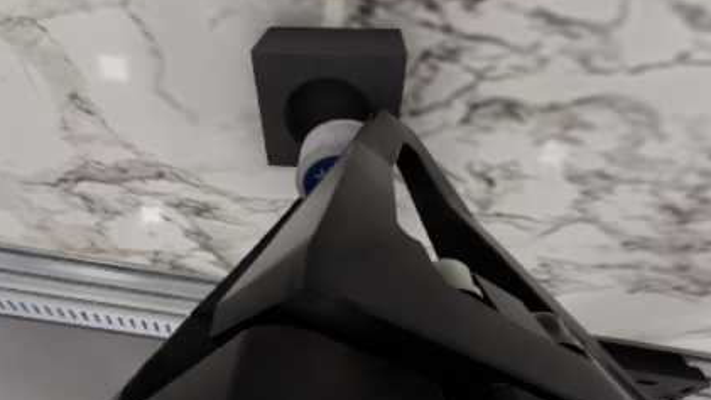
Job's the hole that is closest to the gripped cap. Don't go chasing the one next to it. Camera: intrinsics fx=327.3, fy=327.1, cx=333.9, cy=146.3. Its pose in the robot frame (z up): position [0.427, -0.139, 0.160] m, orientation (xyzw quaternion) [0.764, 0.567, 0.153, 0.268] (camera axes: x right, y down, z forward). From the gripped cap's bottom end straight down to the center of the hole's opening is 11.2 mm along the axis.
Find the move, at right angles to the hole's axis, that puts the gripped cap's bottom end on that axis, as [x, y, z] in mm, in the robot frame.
[-10.1, -4.1, 0.0]

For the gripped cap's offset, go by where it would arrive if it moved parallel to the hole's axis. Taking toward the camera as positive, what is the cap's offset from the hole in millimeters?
-7.7 mm

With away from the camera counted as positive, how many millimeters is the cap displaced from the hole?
7.7 mm

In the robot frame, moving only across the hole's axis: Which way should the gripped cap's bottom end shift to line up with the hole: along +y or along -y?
-y

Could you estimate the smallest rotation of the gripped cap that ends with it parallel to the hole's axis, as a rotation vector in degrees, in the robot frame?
[0, 1, 0]

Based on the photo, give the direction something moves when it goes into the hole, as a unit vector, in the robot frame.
[0.00, 0.00, -1.00]

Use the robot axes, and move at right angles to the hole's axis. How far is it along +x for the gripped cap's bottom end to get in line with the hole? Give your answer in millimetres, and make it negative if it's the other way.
-10.1

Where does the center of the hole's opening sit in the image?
(327,118)

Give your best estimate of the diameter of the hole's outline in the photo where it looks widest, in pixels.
89

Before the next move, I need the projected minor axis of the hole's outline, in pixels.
76

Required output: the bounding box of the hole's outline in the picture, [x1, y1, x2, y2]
[283, 77, 372, 154]

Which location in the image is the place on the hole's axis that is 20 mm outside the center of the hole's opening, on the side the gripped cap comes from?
(321,152)

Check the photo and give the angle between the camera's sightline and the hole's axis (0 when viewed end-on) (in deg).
31

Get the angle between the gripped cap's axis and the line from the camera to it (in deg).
37

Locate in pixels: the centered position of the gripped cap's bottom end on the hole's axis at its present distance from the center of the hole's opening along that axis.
(324,136)

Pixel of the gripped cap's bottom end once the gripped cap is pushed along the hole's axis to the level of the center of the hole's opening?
(346,138)
